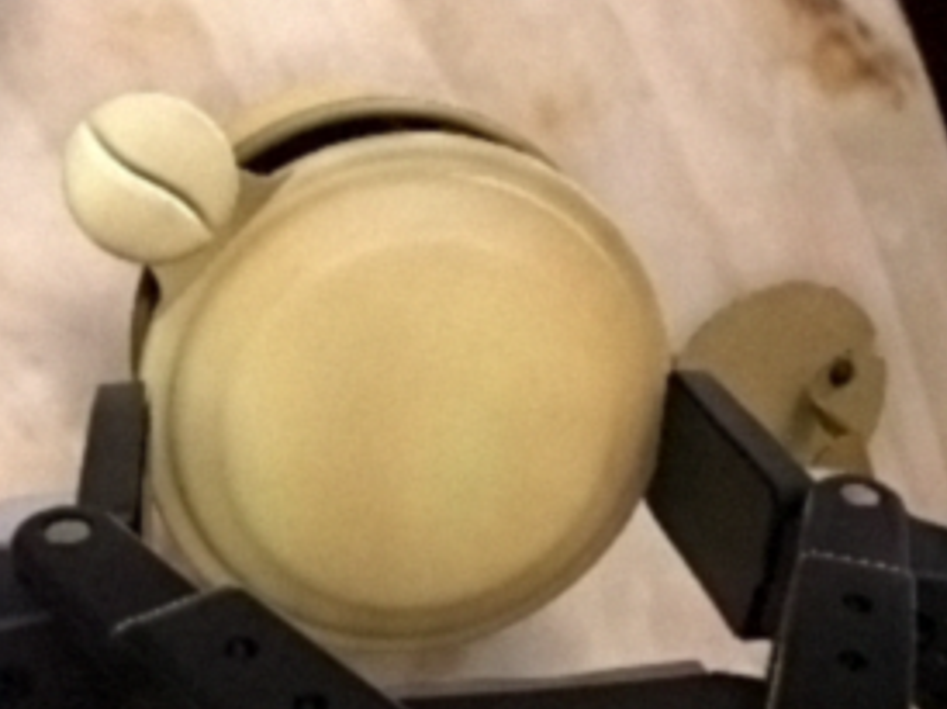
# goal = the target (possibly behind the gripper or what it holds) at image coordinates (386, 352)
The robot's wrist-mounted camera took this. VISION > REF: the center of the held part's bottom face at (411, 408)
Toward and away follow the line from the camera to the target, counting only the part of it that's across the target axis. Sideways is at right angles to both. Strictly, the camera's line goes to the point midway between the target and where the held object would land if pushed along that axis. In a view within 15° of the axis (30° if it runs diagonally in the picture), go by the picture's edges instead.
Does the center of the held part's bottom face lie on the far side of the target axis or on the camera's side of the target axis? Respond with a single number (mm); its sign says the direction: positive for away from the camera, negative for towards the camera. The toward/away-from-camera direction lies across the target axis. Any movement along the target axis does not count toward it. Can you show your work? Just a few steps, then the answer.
Leading end at (411, 408), target at (386, 352)
Gap along the axis ≈ 5.7 mm
Pushed straight on, it lands at (403, 391)
Its miss has a component of 42.3 px away from the camera
Scale that way ≈ 6.47 px/mm
Offset = 42.3 / 6.47 = 6.5 mm
Answer: 6.5
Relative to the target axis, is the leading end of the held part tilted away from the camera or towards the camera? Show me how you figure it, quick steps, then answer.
Leading end at (411, 408)
10 mm back along its center line: (425, 434)
If it were straight, that would be at (427, 441)
The difference has a component of 5.8 px towards the camera
At about 6.79 px/mm, that's 5.8 / 6.79 = 0.9 mm
Its tail end leans asin(0.9 / 10) = 5° that way, so its leading end points away from the camera
Answer: Away
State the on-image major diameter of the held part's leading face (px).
540
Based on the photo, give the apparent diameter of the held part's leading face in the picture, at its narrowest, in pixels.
501
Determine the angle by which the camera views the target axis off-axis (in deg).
25
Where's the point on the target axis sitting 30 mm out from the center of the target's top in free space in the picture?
(433, 450)
